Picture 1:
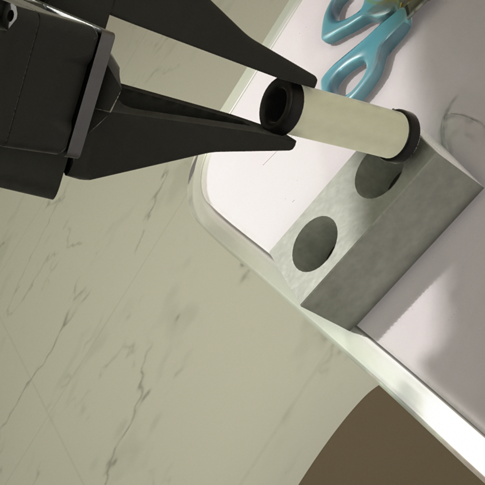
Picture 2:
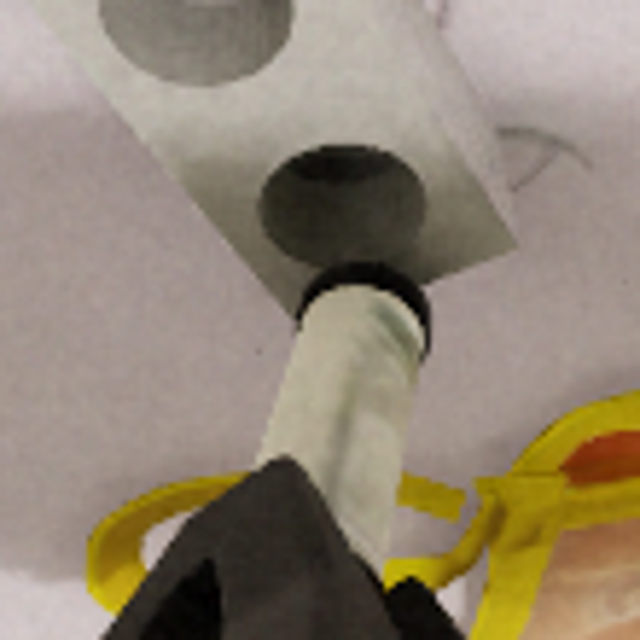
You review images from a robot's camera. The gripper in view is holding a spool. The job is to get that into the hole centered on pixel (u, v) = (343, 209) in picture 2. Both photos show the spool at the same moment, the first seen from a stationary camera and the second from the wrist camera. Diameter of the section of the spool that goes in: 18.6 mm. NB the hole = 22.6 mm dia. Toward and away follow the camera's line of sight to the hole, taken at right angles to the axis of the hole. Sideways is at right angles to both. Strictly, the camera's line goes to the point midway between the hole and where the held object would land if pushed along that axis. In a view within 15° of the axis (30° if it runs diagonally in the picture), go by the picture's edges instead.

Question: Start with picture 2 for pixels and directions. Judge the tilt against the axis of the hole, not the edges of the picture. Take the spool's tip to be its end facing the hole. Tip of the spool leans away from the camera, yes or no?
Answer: Yes
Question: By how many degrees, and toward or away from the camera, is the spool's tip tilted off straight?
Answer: 11 degrees, away from the camera.
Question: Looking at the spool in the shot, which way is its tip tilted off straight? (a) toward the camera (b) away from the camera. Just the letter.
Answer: b
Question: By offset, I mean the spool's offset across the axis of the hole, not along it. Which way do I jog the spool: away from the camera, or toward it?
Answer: toward
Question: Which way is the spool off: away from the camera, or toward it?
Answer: away
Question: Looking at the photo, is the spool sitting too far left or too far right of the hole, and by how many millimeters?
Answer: Too far right, 2.3 mm
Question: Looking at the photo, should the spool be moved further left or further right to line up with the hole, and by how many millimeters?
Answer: Further left, 2.3 mm
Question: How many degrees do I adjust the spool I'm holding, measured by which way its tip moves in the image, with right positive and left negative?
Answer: -10°
